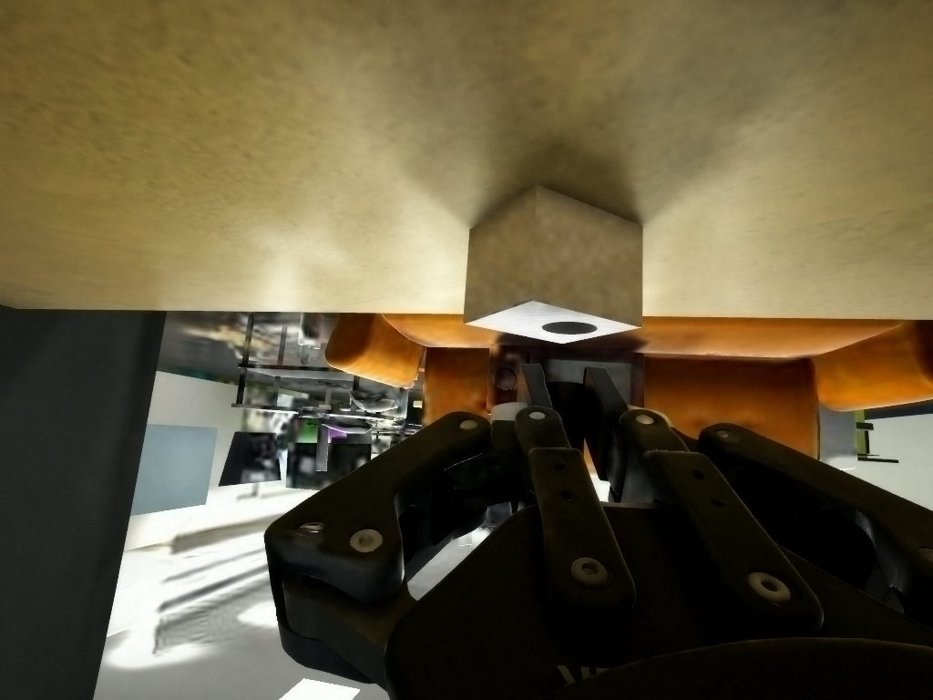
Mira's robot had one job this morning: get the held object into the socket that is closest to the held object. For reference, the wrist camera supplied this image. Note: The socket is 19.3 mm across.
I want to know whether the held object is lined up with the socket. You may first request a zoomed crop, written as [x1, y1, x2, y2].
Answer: [480, 290, 650, 460]
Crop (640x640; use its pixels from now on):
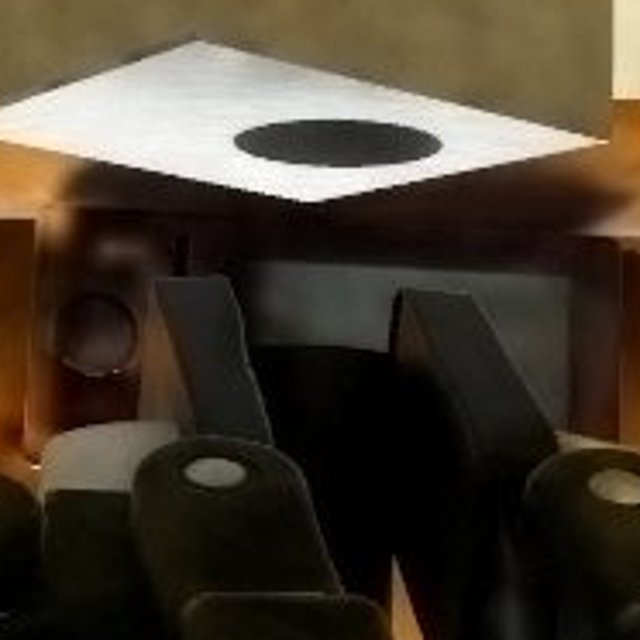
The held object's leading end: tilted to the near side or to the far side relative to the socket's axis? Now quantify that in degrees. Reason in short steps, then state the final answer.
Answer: If it were straight, the held object would be seen about 83° from end-on
It's seen about 80° from end-on
Its tail end leans 83 - 80 = 3° to the near side, so its leading end points to the far side
So: 3 degrees to the far side
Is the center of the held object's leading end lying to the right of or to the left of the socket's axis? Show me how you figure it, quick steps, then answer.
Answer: Leading end at [305, 359], socket at [336, 144]
Gap along the axis ≈ 20.5 mm
Pushed straight in, it lands at [313, 143]
Its miss has a component of 23.4 px left
Scale that way ≈ 10.84 px/mm
Offset = 23.4 / 10.84 = 2.2 mm
So: left
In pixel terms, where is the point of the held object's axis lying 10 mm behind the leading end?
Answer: [305, 467]
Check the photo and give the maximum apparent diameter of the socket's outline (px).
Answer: 210
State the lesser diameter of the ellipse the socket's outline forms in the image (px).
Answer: 48
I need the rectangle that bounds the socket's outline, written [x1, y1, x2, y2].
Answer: [232, 119, 442, 167]
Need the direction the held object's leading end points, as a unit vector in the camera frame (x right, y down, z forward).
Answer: [0.05, -0.97, 0.23]
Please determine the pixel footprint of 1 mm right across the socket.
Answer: 10.9
